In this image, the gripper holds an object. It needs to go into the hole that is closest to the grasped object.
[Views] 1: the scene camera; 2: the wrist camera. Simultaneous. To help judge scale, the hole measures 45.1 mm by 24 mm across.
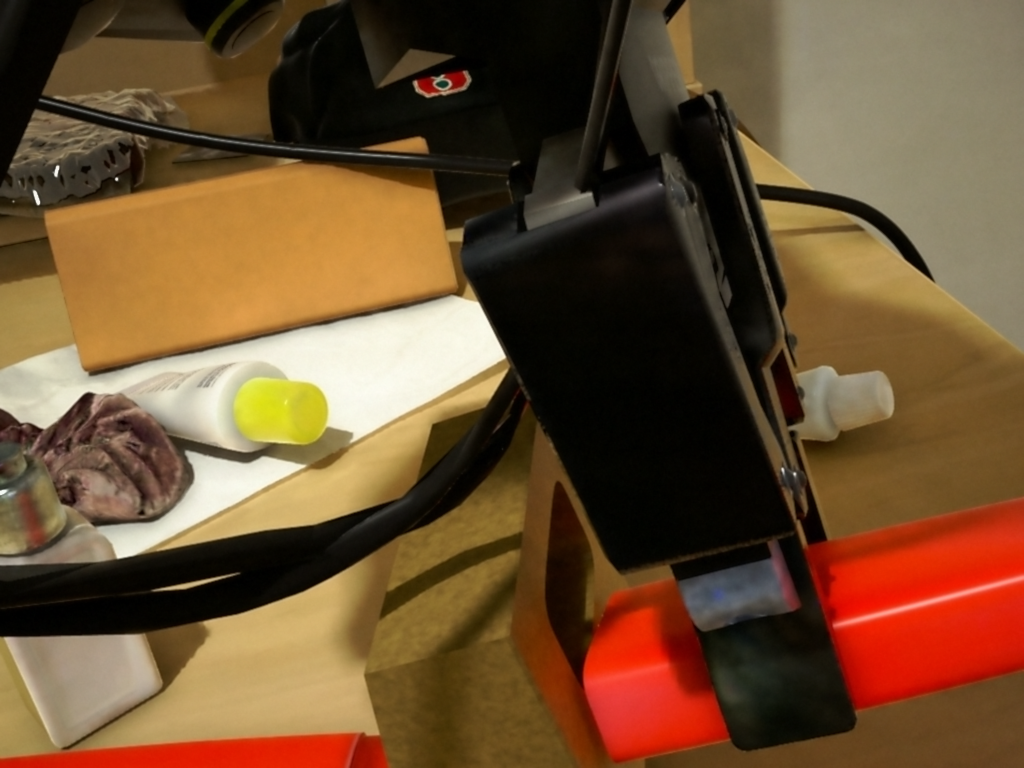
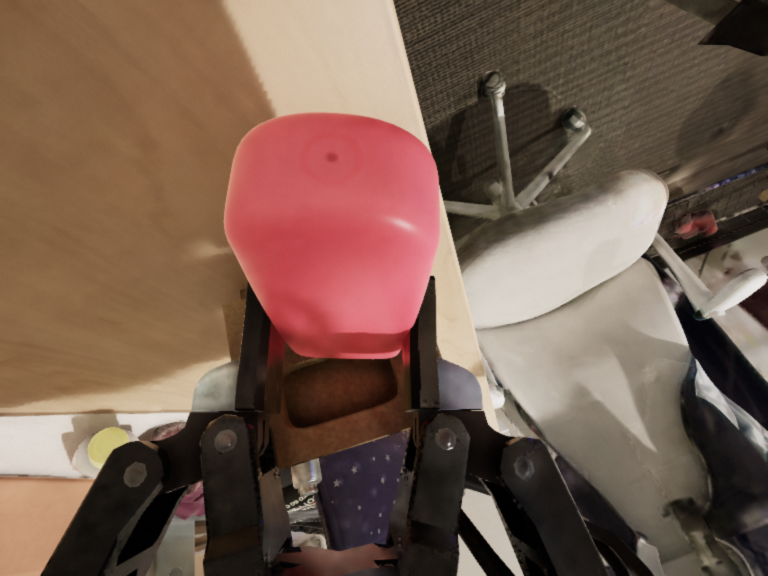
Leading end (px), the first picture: (615, 671)
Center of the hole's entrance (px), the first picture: (571, 579)
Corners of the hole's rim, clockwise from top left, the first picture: (555, 467), (595, 555), (590, 705), (541, 609)
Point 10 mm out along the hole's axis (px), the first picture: (619, 566)
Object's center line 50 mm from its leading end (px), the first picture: (871, 612)
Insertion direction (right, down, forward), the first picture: [-0.92, 0.30, 0.26]
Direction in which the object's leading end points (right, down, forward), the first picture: [-0.91, 0.29, 0.31]
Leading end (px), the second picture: (347, 331)
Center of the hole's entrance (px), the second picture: (337, 383)
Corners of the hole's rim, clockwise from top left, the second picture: (272, 370), (385, 337), (403, 398), (285, 434)
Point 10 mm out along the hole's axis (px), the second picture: (334, 381)
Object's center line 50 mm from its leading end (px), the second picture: (343, 291)
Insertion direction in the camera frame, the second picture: [-0.02, 0.33, 0.94]
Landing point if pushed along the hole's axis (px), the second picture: (347, 333)
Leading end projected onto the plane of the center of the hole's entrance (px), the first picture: (602, 675)
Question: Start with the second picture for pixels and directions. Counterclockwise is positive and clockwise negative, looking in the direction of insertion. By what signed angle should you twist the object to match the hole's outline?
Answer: +17°
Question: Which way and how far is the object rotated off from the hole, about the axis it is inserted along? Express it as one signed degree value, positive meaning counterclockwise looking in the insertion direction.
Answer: -17°
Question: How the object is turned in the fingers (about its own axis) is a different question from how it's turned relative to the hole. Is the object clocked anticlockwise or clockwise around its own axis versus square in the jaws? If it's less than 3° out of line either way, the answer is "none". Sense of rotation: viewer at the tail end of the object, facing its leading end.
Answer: none
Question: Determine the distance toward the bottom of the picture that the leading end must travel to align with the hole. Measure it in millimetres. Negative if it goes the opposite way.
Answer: 19
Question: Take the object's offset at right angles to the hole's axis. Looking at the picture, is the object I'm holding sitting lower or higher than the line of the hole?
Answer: higher
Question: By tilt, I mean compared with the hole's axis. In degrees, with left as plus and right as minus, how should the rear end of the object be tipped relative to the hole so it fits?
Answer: +3°
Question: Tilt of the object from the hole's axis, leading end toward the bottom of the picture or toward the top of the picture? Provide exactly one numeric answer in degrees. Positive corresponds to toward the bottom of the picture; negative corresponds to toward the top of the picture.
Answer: 0
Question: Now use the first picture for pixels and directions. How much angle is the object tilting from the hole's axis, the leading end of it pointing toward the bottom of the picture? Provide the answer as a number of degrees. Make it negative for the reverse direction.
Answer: -1
